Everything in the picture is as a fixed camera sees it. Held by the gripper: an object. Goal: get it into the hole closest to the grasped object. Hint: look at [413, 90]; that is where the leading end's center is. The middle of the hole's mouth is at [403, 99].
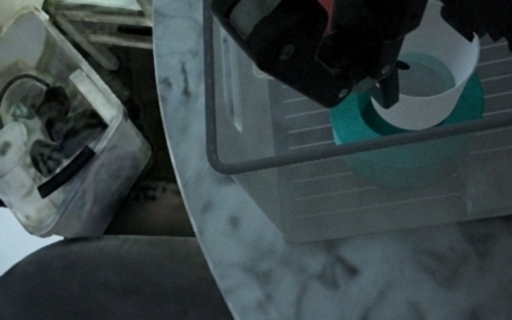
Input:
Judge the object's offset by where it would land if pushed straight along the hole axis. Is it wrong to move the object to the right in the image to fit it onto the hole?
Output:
Yes
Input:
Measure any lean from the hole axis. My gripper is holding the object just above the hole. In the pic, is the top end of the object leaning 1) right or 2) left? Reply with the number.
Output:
1
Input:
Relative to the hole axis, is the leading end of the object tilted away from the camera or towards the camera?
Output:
away
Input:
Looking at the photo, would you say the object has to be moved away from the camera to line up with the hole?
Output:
No
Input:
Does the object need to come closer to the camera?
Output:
Yes.
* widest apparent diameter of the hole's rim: 93 px
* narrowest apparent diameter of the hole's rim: 79 px
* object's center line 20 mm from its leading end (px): [416, 74]
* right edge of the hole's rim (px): [451, 101]
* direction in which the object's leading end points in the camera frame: [0.22, 0.24, 0.95]
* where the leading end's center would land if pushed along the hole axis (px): [413, 93]
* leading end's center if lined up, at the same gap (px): [403, 96]
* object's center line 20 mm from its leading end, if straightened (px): [415, 69]
